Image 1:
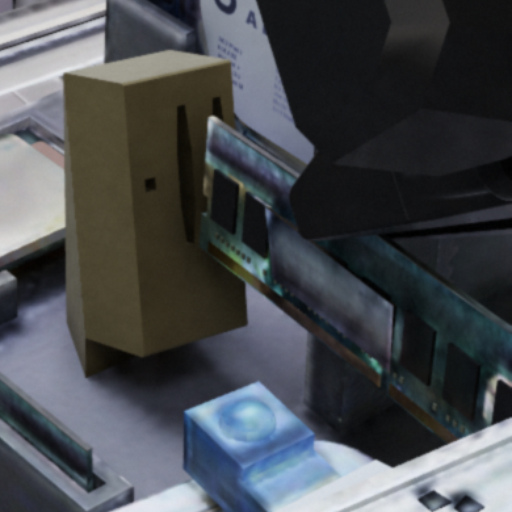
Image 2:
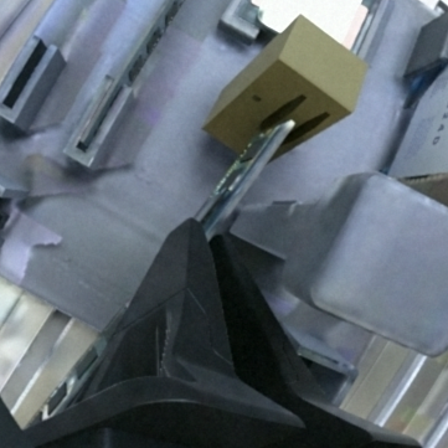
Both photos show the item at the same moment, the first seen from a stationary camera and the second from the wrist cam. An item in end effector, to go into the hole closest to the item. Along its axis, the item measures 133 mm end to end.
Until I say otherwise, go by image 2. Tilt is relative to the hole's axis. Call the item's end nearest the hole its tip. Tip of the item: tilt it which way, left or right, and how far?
12° to the left
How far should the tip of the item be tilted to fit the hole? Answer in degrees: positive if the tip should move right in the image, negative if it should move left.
-12°
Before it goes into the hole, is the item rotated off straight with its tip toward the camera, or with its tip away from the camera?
It's rotated with its tip toward the camera.
